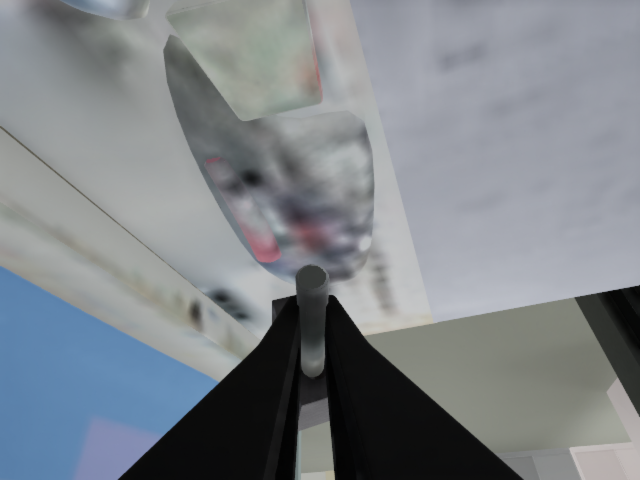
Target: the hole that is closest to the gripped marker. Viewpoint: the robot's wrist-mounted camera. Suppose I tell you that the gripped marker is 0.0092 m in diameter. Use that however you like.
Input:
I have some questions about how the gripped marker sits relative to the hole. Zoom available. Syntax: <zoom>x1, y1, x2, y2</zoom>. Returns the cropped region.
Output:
<zoom>260, 310, 360, 410</zoom>
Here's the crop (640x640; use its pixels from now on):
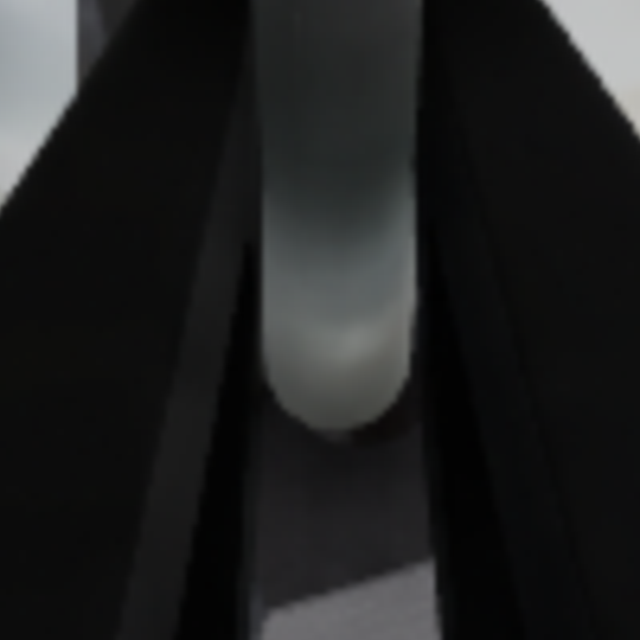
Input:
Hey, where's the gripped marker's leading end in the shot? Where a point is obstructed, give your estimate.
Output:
[336, 362]
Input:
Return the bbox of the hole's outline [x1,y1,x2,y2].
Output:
[280, 284, 439, 447]
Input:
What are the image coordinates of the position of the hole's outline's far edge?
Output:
[379, 287]
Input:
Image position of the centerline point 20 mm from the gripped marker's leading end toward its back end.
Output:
[336, 233]
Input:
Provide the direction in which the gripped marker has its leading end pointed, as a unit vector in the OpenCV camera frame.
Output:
[-0.01, 0.64, 0.77]
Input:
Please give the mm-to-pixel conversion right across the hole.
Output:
15.8
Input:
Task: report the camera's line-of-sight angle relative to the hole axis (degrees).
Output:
21
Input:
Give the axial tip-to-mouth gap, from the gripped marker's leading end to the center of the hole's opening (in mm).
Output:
1
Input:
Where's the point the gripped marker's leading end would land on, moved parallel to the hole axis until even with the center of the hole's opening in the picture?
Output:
[336, 365]
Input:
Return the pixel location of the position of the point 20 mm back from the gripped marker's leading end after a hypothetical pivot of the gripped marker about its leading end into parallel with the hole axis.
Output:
[367, 231]
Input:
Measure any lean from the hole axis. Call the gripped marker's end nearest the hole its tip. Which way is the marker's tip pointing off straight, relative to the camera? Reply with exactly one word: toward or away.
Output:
away
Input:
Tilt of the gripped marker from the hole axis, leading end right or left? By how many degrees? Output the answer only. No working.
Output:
5° right
